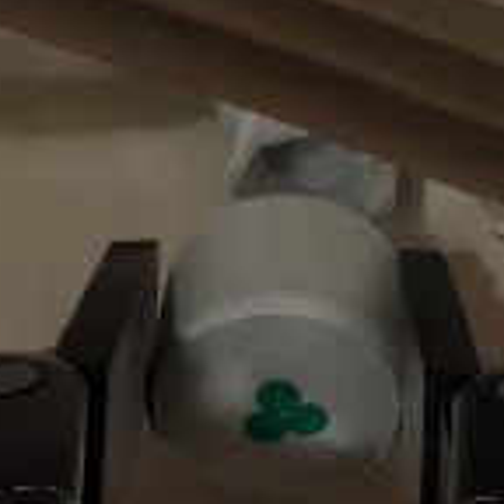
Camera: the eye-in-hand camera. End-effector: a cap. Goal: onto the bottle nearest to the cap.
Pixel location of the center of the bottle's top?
[308, 196]

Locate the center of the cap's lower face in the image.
[287, 290]

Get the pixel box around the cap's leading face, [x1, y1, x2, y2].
[168, 194, 404, 378]

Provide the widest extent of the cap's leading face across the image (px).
236 px

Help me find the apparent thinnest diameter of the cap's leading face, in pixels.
183 px

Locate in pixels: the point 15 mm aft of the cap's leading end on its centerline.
[279, 381]

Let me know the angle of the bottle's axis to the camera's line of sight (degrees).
39°

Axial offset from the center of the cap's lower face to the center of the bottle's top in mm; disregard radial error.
19 mm

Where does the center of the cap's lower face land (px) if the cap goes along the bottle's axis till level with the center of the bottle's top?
[304, 195]

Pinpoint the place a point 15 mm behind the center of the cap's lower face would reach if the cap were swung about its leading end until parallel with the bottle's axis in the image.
[270, 384]

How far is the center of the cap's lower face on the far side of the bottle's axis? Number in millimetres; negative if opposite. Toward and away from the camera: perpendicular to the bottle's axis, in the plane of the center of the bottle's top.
0

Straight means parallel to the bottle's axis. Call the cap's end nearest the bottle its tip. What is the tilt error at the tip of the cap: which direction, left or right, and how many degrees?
Left, 4°

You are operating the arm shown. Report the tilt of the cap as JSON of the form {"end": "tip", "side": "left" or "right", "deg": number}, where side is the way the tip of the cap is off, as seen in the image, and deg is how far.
{"end": "tip", "side": "left", "deg": 4}

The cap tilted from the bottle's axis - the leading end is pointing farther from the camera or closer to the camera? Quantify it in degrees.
Farther, 2°

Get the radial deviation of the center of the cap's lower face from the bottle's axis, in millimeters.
1 mm
